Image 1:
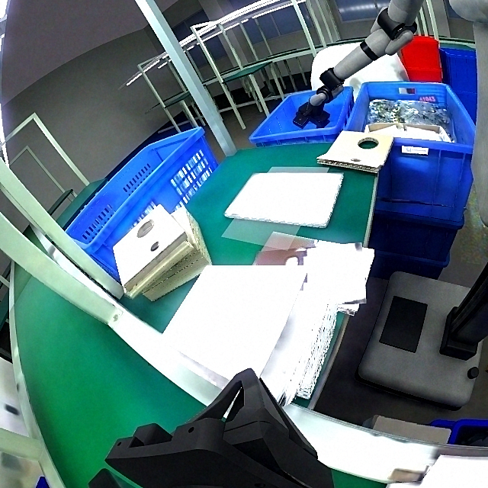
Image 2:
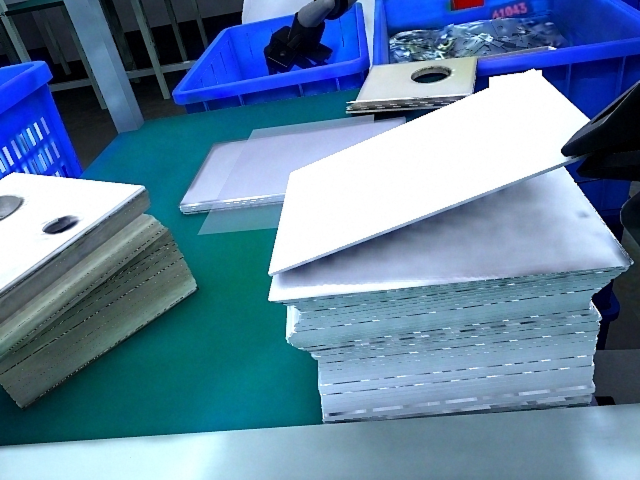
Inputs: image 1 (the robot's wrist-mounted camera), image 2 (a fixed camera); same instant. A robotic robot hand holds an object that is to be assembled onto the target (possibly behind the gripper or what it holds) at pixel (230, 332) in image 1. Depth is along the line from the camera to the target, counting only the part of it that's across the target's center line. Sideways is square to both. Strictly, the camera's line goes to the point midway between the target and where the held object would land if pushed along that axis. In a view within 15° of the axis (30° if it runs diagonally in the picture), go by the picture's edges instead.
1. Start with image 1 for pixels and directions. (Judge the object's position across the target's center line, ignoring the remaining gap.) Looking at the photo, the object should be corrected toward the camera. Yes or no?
Yes

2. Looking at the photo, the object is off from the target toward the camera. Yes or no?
No

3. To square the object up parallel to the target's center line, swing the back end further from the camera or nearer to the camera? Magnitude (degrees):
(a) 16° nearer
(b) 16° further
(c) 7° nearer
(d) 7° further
a

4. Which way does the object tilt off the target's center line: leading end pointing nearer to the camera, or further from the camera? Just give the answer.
nearer

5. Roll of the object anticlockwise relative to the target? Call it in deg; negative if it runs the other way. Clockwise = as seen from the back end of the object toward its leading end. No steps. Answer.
+1
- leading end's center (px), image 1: (222, 311)
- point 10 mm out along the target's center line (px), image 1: (225, 328)
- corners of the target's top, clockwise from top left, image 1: (204, 272), (320, 303), (270, 415), (158, 348)
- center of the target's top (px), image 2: (428, 215)
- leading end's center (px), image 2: (414, 164)
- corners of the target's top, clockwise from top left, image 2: (292, 183), (553, 148), (634, 265), (266, 302)
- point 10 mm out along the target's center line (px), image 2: (426, 198)
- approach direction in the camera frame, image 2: [0.18, 0.82, 0.54]
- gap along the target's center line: 23.6 mm
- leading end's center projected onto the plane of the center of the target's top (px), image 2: (418, 204)
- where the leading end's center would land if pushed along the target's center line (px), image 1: (232, 320)
